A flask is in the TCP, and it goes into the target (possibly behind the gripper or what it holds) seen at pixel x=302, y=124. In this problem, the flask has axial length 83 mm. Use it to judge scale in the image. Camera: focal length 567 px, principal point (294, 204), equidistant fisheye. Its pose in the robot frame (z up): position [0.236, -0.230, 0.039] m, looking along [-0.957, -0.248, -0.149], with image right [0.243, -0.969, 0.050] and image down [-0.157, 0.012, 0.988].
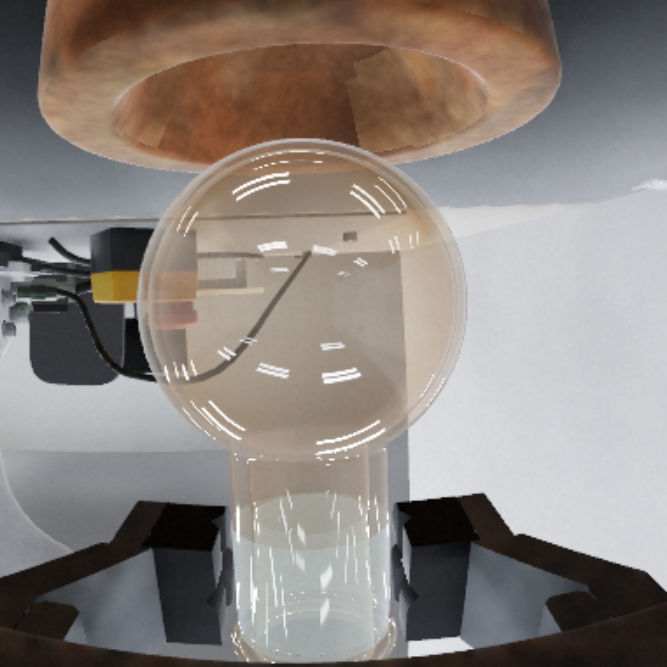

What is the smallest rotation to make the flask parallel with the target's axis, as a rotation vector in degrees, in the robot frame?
[1, -1, 0]
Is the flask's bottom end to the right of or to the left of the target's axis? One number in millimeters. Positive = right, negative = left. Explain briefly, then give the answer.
Leading end at (296, 144), target at (302, 124)
Gap along the axis ≈ 2.5 mm
Pushed straight in, it lands at (295, 129)
Its miss has a component of 6.5 px left
Scale that way ≈ 6.49 px/mm
Offset = 6.5 / 6.49 = 1.0 mm
Answer: -1.0
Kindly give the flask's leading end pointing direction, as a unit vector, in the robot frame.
[-0.02, -0.02, -1.00]
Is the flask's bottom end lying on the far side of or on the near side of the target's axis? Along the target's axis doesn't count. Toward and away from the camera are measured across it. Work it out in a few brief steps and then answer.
Leading end at (296, 144), target at (302, 124)
Gap along the axis ≈ 2.5 mm
Pushed straight in, it lands at (295, 129)
Its miss has a component of 4.3 px to the far side
Scale that way ≈ 1.83 px/mm
Offset = 4.3 / 1.83 = 2.3 mm
Answer: far side
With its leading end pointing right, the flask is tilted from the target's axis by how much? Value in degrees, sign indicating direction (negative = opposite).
+1
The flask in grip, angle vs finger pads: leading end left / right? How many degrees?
left, 1°
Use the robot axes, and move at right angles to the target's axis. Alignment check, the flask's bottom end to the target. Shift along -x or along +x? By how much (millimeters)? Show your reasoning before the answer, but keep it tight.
Move right ≈ 1.0 mm, along [0.27, -0.96, 0.00]
Move to the far side ≈ -2.4 mm, along [-0.96, -0.27, 0.00]
x: 1.0 × 0.27 + -2.4 × -0.96 = 2.6 mm
Answer: +x, 2.6 mm
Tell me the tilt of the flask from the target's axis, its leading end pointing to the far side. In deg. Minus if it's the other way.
+1
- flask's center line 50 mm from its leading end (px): (308, 469)
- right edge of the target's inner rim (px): (483, 117)
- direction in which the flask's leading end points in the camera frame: [-0.03, -0.99, 0.17]
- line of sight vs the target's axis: 73°
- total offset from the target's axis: 2.6 mm
